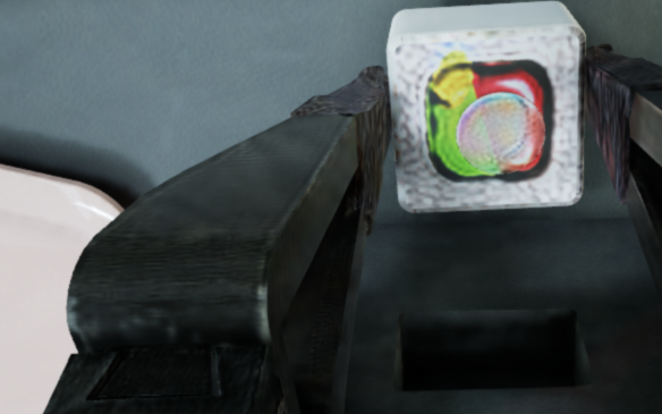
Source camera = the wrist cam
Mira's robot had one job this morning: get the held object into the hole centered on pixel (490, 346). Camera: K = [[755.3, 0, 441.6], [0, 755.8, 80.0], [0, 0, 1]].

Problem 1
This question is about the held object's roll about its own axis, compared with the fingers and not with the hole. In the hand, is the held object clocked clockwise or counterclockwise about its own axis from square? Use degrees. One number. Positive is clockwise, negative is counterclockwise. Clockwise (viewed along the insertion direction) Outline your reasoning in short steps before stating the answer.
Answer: Across its leading end, its midline runs from (403, 193) to (572, 185)
Square in the fingers, that would run from (403, 192) to (572, 186)
So it's rolled about 1° counterclockwise
Final answer: -1
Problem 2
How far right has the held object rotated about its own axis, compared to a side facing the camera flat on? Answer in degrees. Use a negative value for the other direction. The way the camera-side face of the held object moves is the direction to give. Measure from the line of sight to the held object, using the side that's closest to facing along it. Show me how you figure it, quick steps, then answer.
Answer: Across its leading end, its midline runs from (403, 193) to (572, 185)
Square to the camera, that would run from (404, 190) to (572, 187)
So it's rolled about 3° right
Final answer: 3
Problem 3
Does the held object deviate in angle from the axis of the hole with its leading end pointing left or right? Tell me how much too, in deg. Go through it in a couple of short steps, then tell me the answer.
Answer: Leading end at (487, 189)
30 mm back along its center line: (484, 54)
If it were straight, that would be at (486, 57)
The difference has a component of 2.2 px left
At about 4.98 px/mm, that's 2.2 / 4.98 = 0.4 mm
Its back end leans asin(0.4 / 30) = 1° that way, so its leading end points right
Final answer: Right, 1 degree
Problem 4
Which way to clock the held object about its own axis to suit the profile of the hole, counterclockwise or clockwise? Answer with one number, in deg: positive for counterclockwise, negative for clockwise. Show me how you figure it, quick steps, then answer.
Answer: Across its leading end, its midline runs from (403, 193) to (572, 185)
Matched to the hole, that would run from (403, 192) to (572, 186)
So it's rolled about 1° counterclockwise
Final answer: -1
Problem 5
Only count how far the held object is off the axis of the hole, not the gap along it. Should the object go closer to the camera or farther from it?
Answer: Closer
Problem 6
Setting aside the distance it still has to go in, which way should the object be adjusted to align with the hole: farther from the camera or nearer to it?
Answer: Nearer
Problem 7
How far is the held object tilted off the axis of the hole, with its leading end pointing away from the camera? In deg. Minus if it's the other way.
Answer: -3
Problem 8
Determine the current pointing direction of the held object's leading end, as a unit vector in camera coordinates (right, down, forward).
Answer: [0.04, 0.95, 0.31]
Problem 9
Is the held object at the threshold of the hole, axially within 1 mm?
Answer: No
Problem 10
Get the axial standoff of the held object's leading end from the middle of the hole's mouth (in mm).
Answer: 26.3 mm
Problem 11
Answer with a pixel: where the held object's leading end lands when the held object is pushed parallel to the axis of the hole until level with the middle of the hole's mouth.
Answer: (489, 291)
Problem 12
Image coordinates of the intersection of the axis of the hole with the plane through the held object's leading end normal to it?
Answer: (488, 236)
